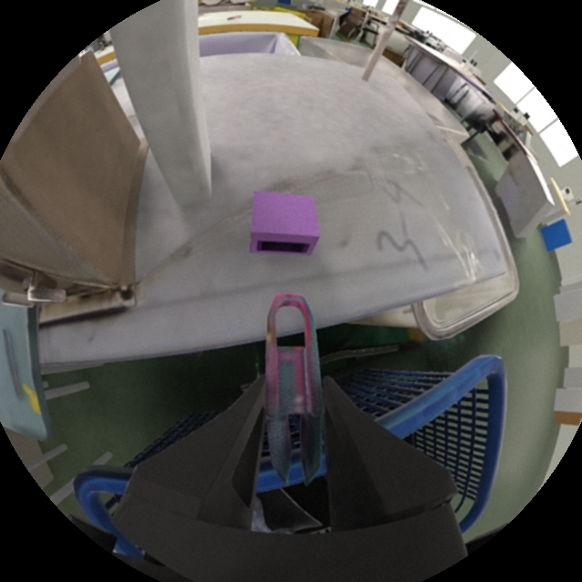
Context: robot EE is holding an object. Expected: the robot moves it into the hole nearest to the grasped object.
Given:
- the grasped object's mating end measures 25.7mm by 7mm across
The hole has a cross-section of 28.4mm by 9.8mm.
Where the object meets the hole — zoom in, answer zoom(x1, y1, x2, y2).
zoom(130, 150, 440, 460)
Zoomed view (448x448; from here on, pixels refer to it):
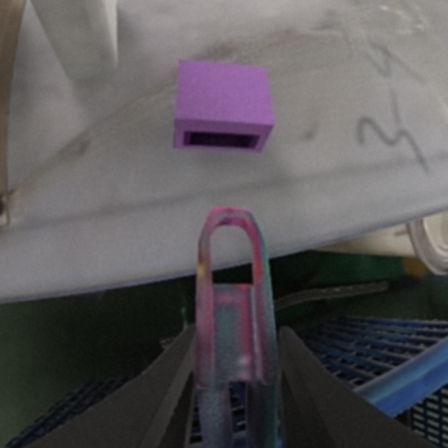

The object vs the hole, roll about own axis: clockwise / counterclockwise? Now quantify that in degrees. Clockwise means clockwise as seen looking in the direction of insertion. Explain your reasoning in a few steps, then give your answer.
Across its leading end, its midline runs from (210, 210) to (250, 212)
Matched to the hole, that would run from (210, 210) to (249, 212)
So it's rolled about 2° counterclockwise
Final answer: 2° counterclockwise

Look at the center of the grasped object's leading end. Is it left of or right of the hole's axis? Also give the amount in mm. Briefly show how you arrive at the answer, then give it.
Leading end at (230, 211), hole at (221, 140)
Gap along the axis ≈ 35.0 mm
Pushed straight in, it lands at (226, 140)
Its miss has a component of 5.0 px right
Scale that way ≈ 2.19 px/mm
Offset = 5.0 / 2.19 = 2.3 mm
Final answer: 2.3 mm right

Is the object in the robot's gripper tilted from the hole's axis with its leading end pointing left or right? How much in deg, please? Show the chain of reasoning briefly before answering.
Leading end at (230, 211)
50 mm back along its center line: (235, 336)
If it were straight, that would be at (237, 337)
The difference has a component of 2.2 px left
At about 2.79 px/mm, that's 2.2 / 2.79 = 0.8 mm
Its rear end leans asin(0.8 / 50) = 1° that way, so its leading end points right
Final answer: 1° right

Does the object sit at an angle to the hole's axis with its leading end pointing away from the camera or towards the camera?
Away

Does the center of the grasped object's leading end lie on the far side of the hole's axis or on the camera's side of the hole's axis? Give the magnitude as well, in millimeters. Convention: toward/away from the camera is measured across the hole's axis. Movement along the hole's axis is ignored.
0.3 mm to the far side

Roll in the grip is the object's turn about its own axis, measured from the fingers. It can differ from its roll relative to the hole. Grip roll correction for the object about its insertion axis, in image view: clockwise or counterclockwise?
counterclockwise

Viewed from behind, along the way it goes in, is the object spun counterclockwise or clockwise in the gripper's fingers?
clockwise

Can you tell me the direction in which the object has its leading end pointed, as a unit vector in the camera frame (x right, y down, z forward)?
[-0.04, -0.86, 0.51]

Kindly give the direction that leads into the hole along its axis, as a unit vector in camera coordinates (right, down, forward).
[-0.06, -0.92, 0.39]

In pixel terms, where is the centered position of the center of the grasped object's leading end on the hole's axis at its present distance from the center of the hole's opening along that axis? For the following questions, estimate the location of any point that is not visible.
(224, 211)

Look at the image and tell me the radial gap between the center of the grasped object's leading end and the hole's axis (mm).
2.3
